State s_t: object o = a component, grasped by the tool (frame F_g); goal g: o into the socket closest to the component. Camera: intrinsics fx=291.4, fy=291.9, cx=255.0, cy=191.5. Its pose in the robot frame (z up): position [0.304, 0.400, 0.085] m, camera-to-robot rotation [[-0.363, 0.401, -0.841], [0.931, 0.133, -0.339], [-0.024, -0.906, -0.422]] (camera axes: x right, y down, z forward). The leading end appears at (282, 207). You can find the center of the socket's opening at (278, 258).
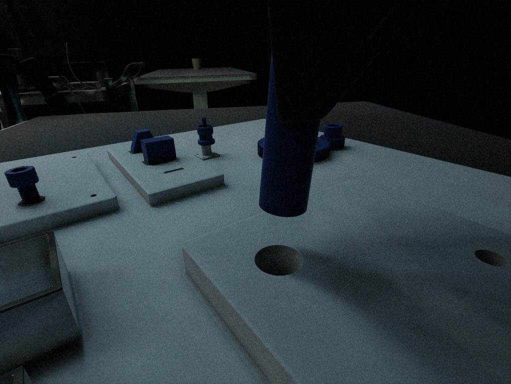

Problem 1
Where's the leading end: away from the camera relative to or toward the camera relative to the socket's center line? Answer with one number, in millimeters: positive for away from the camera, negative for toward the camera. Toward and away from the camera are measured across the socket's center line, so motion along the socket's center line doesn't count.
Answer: +3
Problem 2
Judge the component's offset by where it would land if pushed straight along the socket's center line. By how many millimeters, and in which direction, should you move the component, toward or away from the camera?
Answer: 3 mm toward the camera
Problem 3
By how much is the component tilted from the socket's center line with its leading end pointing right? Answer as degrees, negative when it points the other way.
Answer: -5
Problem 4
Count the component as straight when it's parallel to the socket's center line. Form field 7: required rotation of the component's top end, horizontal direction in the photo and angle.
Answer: Left, 5°
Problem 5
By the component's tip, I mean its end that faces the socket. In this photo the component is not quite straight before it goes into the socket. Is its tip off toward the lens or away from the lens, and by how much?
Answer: Toward the lens, 4°
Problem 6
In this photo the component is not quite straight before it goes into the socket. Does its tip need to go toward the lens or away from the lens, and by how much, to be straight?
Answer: Away from the lens, 4°
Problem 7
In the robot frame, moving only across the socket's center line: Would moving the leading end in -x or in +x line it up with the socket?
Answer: +x
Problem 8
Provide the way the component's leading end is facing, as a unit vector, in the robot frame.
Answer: [0.10, -0.07, -0.99]
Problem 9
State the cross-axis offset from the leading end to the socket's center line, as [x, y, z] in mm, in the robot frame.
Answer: [3.4, -0.1, 0.0]
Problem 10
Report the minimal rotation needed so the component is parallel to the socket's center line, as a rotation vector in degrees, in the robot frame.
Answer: [4, 6, 0]
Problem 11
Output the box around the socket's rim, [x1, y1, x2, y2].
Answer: [254, 244, 302, 275]
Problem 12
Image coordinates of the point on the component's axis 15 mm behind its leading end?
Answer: (287, 163)
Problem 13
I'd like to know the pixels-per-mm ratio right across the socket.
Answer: 2.8
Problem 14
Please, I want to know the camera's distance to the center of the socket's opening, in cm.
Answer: 10.6 cm
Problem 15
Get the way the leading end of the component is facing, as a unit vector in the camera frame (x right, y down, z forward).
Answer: [-0.08, 0.93, 0.36]
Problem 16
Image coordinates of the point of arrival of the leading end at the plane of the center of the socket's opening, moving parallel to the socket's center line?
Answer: (281, 253)
